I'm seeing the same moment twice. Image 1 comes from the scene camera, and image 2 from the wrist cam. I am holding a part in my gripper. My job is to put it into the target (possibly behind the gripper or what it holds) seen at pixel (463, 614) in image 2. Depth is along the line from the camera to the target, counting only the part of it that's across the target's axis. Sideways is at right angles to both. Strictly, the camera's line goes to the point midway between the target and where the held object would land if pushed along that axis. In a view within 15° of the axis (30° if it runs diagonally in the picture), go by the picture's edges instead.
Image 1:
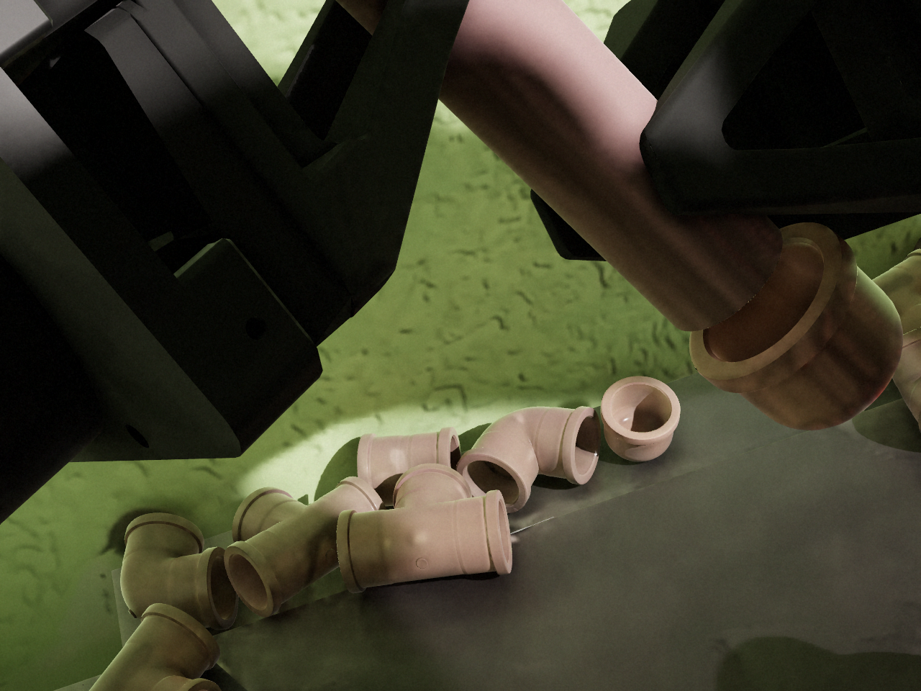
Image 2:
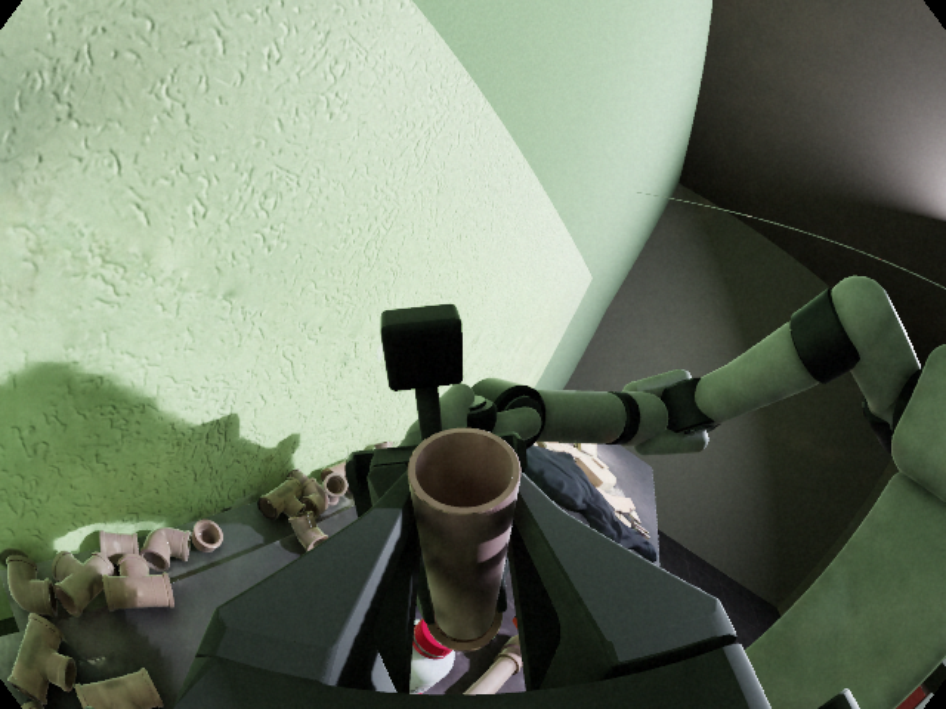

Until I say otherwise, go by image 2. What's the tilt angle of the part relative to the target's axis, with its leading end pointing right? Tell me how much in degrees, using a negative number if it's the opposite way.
0
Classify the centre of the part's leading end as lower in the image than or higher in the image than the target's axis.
Lower
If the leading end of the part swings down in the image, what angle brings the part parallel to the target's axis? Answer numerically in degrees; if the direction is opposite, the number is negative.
-4
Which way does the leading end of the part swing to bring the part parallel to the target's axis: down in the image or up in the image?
Up
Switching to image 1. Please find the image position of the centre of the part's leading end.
(725, 276)
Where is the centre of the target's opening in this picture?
(761, 299)
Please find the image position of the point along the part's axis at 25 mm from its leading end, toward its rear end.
(637, 188)
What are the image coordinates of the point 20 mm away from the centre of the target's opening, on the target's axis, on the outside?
(691, 237)
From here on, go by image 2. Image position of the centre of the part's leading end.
(464, 613)
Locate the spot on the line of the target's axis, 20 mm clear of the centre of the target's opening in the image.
(463, 604)
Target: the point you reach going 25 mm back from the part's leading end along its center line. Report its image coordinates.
(464, 595)
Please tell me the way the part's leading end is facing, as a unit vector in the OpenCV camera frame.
[-0.01, 0.82, 0.57]
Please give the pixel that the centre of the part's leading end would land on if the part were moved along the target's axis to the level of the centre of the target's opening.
(465, 618)
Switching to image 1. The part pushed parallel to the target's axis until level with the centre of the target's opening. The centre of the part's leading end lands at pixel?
(759, 307)
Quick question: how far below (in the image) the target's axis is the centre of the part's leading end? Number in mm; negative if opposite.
1.3
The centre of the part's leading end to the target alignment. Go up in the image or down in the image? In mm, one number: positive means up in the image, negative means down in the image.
1.3
